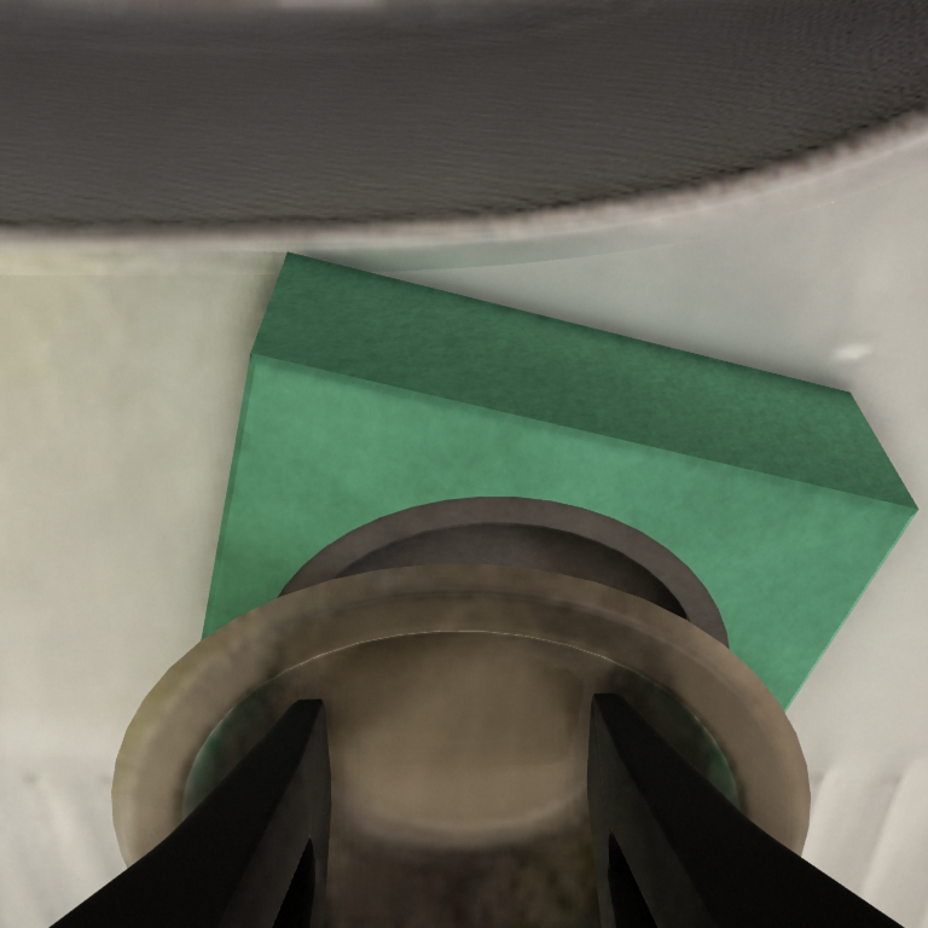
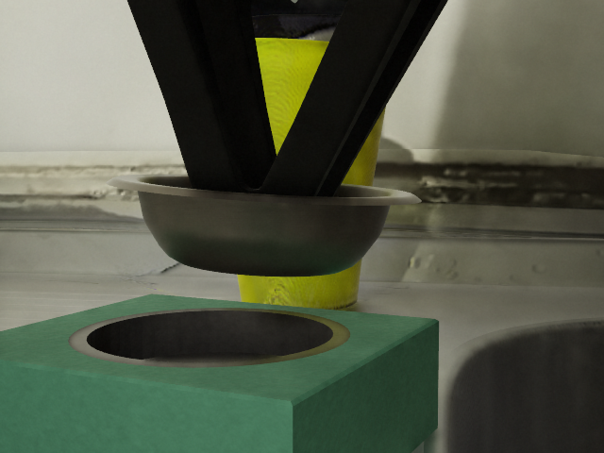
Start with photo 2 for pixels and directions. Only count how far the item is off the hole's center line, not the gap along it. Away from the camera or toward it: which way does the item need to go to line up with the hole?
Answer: toward

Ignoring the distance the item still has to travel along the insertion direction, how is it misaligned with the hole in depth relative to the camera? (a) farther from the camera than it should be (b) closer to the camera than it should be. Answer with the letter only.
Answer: a

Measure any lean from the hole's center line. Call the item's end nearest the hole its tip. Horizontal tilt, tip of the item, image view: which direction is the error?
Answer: Left

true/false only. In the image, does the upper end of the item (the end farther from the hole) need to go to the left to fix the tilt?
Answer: true

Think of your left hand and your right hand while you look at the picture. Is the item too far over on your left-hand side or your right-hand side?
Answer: It's too far over on the right-hand side.

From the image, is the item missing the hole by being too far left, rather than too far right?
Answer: No
